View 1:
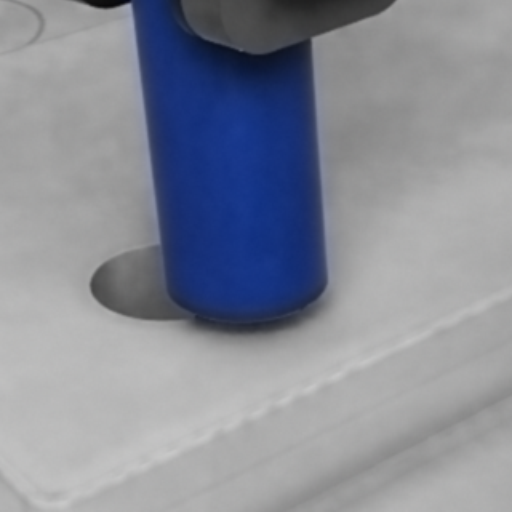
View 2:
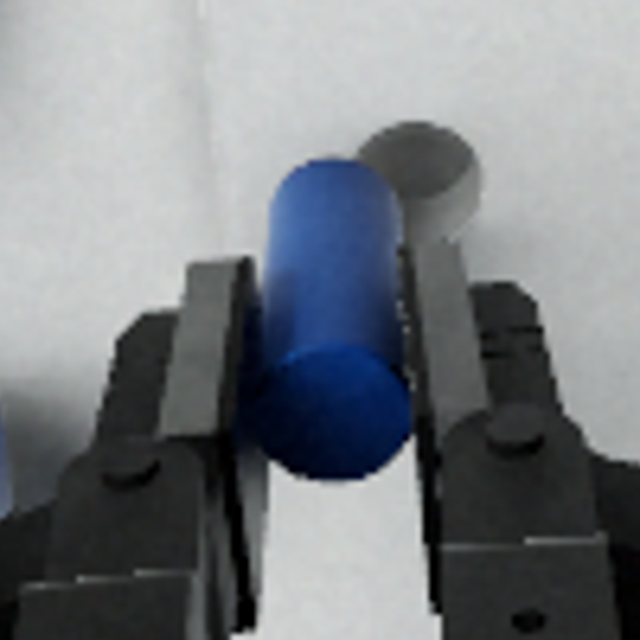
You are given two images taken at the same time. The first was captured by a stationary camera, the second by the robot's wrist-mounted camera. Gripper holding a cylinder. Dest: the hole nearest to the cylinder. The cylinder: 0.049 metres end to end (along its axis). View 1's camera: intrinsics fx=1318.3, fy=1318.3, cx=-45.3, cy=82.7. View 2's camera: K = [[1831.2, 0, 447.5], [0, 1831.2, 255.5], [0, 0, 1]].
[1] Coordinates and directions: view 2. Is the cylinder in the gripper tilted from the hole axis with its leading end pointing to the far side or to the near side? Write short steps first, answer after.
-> Leading end at [334, 216]
30 mm back along its center line: [333, 328]
If it were straight, that would be at [331, 335]
The difference has a component of 7.0 px to the near side
At about 8.05 px/mm, that's 7.0 / 8.05 = 0.9 mm
Its rear end leans asin(0.9 / 30) = 2° that way, so its leading end points to the far side
So: Far side

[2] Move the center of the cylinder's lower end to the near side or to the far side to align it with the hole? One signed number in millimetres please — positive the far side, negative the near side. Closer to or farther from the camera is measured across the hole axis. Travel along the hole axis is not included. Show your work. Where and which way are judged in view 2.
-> View 2: leading end at [334, 216], hole at [415, 185]
View 1: leading end at [246, 283], hole at [168, 278]
Let g be the gap along the axis, d the offset away from view 2's camera, and s the offset to the right in view 2
s ≈ -10.1 mm
In view 2 it looks 3.1 mm out along the axis: 0.42 g + 0.91 d + 0.05 s = 3.1
In view 1 it looks -0.9 mm out along the axis: 0.87 g + 0.26 d + 0.41 s = -0.9
Solving: g = 2.9 mm, d = 2.6 mm
So: -2.6
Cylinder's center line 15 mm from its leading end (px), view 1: [233, 149]
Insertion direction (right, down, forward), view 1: [0.13, 0.93, 0.34]
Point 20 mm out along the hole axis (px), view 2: [420, 258]
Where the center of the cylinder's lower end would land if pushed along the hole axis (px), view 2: [334, 206]
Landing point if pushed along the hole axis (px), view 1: [247, 307]
